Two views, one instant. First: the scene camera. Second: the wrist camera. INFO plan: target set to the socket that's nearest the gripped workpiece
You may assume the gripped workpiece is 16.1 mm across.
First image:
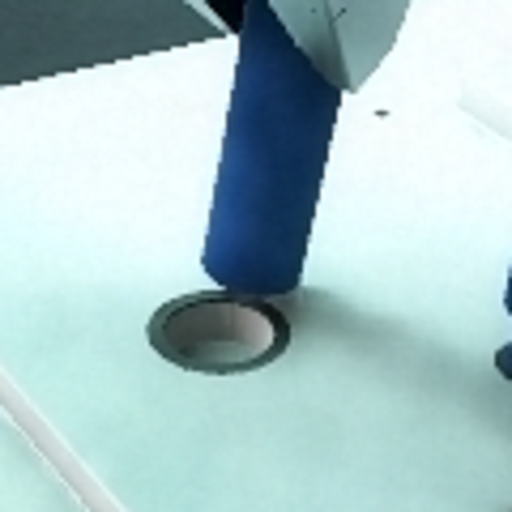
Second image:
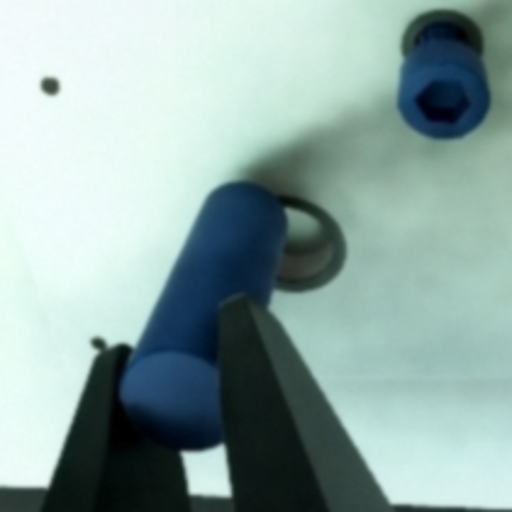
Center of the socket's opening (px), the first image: (219, 330)
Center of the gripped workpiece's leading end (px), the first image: (250, 271)
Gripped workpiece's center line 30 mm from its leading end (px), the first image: (286, 96)
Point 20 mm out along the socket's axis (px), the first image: (221, 219)
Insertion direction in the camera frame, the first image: [-0.08, 0.75, 0.66]
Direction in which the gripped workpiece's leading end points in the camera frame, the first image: [-0.22, 0.76, 0.61]
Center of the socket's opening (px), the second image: (286, 245)
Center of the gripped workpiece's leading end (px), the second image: (244, 220)
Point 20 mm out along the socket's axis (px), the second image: (269, 319)
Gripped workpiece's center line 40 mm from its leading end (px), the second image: (195, 358)
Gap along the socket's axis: 5 mm
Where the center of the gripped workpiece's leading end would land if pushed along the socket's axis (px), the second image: (248, 205)
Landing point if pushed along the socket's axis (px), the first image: (249, 295)
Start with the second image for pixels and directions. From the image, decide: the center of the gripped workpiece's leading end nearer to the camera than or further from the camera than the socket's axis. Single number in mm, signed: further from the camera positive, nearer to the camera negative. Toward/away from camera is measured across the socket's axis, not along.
-6
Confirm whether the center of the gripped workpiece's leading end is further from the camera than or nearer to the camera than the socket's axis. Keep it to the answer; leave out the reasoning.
Nearer
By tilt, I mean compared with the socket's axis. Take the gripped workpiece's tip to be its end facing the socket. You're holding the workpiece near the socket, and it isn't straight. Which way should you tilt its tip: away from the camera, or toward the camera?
toward
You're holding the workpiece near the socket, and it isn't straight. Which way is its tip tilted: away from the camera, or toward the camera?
away
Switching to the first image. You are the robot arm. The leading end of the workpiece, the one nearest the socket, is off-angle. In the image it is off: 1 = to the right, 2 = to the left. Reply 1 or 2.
2
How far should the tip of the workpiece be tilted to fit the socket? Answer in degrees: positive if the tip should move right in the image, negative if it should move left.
+7.9°
